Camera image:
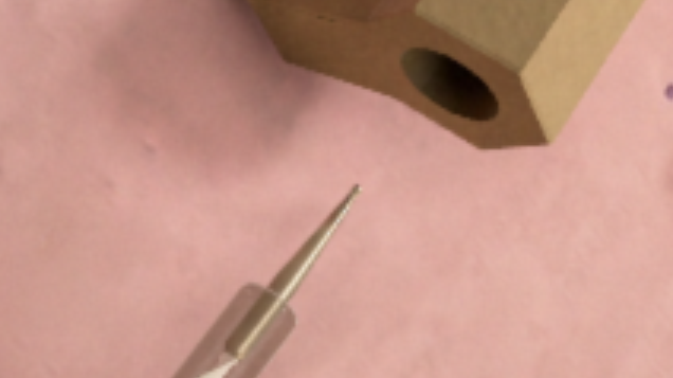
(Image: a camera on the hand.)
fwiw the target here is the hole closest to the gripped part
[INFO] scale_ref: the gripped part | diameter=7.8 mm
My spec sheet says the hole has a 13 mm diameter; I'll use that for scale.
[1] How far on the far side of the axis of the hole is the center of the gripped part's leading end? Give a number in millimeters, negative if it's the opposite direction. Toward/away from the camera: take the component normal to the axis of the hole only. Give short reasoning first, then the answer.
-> Leading end at (359, 186), hole at (449, 85)
Gap along the axis ≈ 15.1 mm
Pushed straight in, it lands at (427, 87)
Its miss has a component of 13.4 px farther from the camera
Scale that way ≈ 3.58 px/mm
Offset = 13.4 / 3.58 = 3.7 mm
Answer: 3.7

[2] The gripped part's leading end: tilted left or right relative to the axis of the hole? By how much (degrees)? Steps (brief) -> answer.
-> Leading end at (359, 186)
20 mm back along its center line: (256, 322)
If it were straight, that would be at (265, 325)
The difference has a component of 9.1 px left
At about 8.93 px/mm, that's 9.1 / 8.93 = 1.0 mm
Its back end leans asin(1.0 / 20) = 3° that way, so its leading end points right
Answer: 3° right

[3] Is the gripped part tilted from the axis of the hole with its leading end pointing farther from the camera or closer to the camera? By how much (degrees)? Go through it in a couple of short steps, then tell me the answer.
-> If it were straight, the gripped part would be seen about 70° from end-on
It's seen about 75° from end-on
Its back end leans 75 - 70 = 5° farther from the camera, so its leading end points closer to the camera
Answer: 5° closer
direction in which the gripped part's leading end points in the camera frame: [0.61, -0.77, 0.19]
